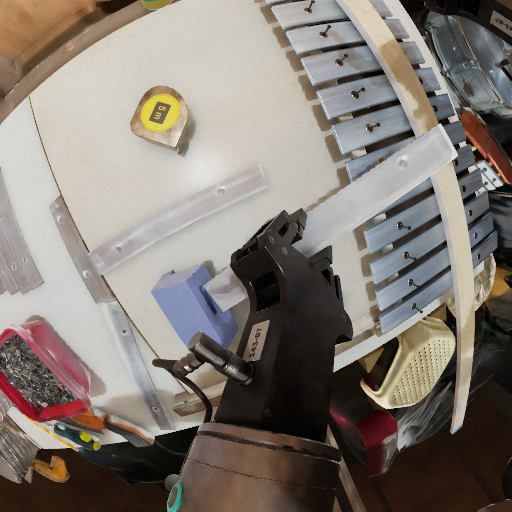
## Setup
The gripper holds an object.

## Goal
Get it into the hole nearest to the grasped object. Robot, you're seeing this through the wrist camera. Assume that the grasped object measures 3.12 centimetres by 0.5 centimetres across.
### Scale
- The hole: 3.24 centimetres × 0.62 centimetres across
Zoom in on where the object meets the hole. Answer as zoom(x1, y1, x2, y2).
zoom(170, 250, 270, 350)
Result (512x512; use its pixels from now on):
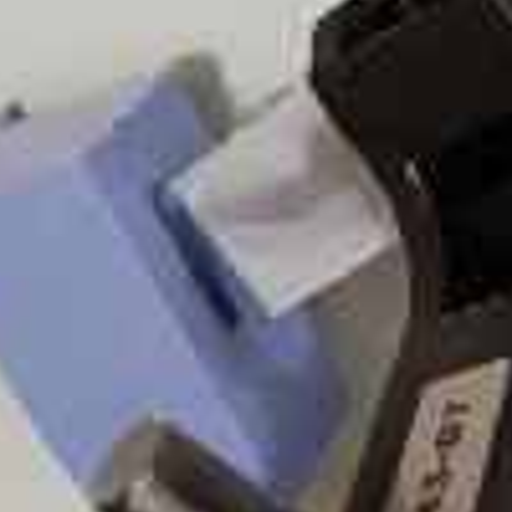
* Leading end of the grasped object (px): [222, 248]
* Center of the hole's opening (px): [195, 258]
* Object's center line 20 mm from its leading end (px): [298, 200]
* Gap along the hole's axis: 3.8 mm
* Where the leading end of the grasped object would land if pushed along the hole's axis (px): [206, 252]
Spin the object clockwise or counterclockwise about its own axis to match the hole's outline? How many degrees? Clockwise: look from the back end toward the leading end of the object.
2° counterclockwise
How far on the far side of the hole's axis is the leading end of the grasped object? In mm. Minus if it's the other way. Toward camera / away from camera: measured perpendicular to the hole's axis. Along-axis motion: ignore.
+3.8
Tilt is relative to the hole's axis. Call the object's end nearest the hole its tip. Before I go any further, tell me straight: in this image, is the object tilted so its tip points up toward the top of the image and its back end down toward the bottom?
No
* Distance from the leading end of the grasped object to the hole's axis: 3.8 mm
